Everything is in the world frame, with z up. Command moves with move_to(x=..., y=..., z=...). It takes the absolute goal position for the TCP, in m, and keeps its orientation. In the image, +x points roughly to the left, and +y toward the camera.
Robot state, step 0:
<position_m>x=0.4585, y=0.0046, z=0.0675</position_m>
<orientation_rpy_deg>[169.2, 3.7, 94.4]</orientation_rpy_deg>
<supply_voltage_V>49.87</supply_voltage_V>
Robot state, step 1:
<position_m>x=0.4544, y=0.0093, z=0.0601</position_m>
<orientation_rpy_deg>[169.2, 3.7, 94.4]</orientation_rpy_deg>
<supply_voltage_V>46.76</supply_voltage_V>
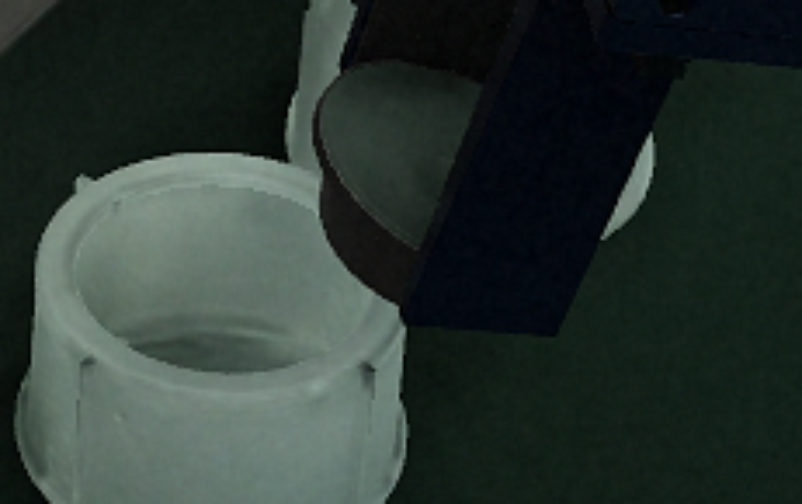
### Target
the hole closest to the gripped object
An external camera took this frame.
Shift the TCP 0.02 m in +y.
move_to(x=0.4544, y=0.0293, z=0.0601)
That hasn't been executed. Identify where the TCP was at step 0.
x=0.4585, y=0.0046, z=0.0675
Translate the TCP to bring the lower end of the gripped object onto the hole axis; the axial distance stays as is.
move_to(x=0.4847, y=0.0079, z=0.0601)
